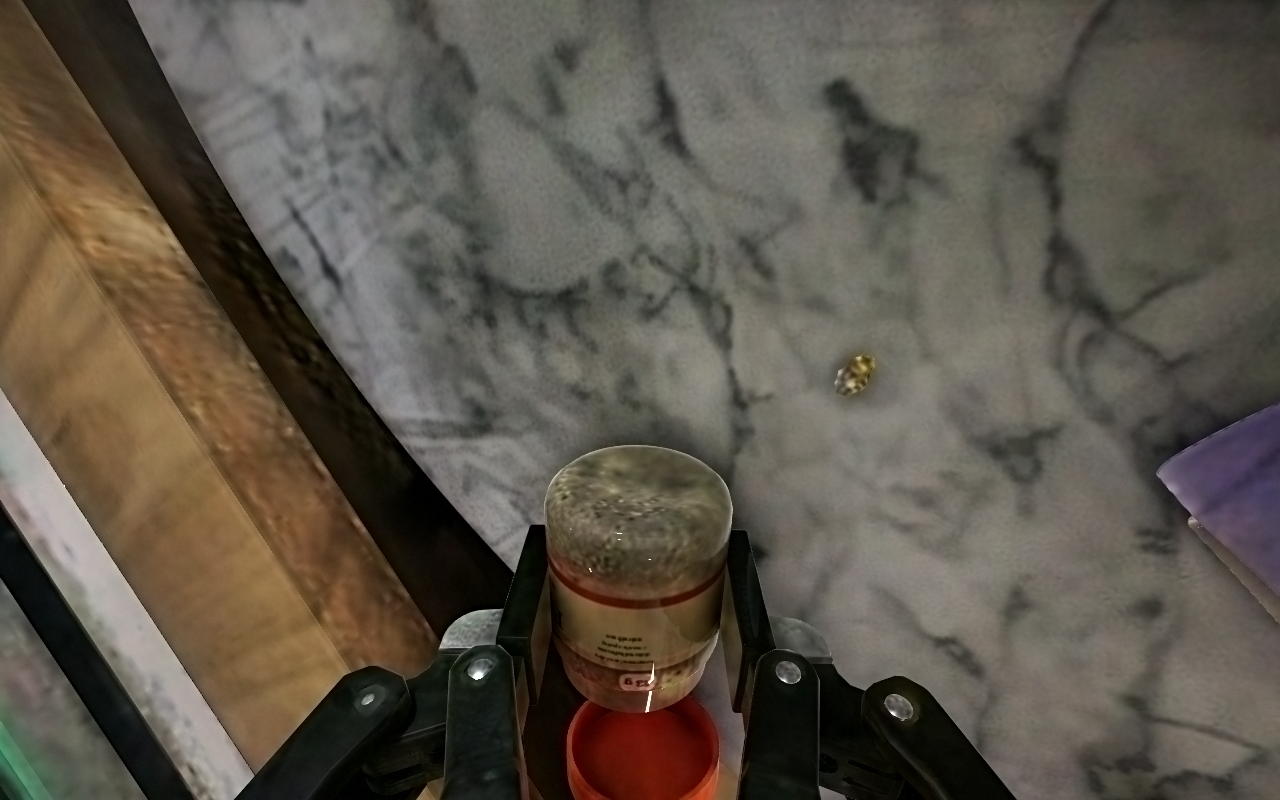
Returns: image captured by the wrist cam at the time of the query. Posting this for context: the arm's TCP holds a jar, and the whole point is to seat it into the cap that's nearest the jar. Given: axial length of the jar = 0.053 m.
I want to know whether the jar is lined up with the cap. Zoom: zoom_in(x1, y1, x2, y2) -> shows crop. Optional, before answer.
zoom_in(400, 320, 880, 800)
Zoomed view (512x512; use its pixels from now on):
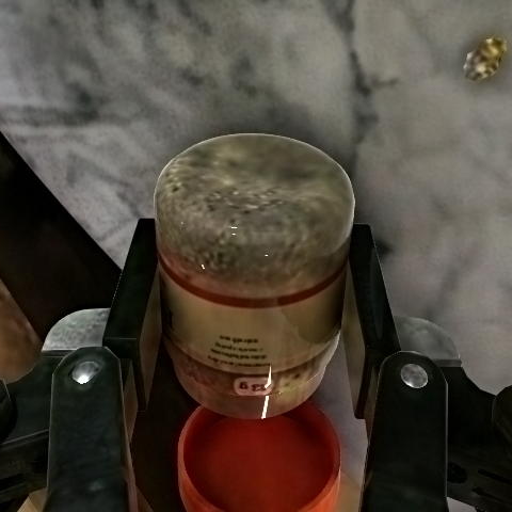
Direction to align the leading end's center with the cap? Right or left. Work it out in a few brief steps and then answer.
Leading end at x=249, y=349, cap at x=259, y=444
Gap along the axis ≈ 27.5 mm
Pushed straight in, it lands at x=249, y=434
Its miss has a component of 10.1 px left
Scale that way ≈ 3.72 px/mm
Offset = 10.1 / 3.72 = 2.7 mm
Final answer: right
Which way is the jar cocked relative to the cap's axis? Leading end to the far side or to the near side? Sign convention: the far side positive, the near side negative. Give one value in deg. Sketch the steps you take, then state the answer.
If it were straight, the jar would be seen about 50° from end-on
It's seen about 43° from end-on
Its rear end leans 50 - 43 = 7° to the near side, so its leading end points to the far side
Final answer: 7
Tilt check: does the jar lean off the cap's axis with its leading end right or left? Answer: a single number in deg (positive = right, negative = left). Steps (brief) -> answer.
Leading end at x=249, y=349
50 mm back along its center line: x=255, y=183
If it were straight, that would be at x=251, y=170
The difference has a component of 4.6 px right
At about 4.34 px/mm, that's 4.6 / 4.34 = 1.1 mm
Its rear end leans asin(1.1 / 50) = 1° that way, so its leading end points left
Final answer: -1
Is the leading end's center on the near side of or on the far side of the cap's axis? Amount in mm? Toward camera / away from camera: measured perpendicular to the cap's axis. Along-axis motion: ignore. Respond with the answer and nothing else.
far side, 3.1 mm
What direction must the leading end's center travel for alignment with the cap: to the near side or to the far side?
near side
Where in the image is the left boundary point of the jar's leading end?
x=173, y=347
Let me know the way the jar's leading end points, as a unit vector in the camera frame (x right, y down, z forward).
[-0.03, 0.92, 0.39]
